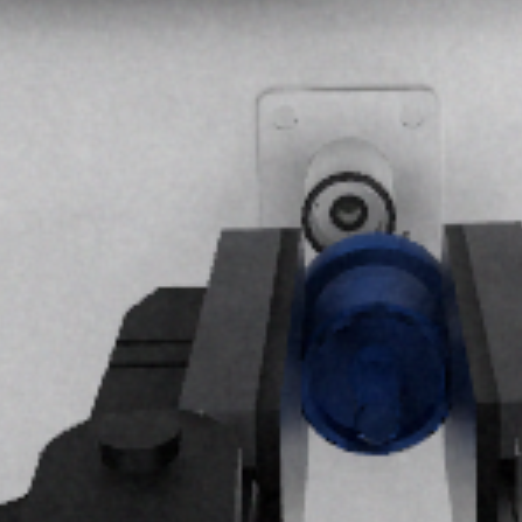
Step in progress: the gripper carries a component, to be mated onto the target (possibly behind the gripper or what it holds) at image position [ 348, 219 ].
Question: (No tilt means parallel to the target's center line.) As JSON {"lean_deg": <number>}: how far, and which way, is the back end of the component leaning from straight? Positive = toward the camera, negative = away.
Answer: {"lean_deg": -6}

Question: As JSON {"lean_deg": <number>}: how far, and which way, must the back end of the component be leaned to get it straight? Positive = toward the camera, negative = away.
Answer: {"lean_deg": 6}

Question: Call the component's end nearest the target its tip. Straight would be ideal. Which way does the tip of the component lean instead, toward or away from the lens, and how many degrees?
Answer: Toward the lens, 6°

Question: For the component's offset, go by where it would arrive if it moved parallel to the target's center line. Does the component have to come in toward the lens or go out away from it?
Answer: in

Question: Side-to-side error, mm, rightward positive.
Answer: 2.2 mm

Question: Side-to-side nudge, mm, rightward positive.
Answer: -2.2 mm

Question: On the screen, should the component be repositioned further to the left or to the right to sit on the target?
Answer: It should be repositioned further to the left.
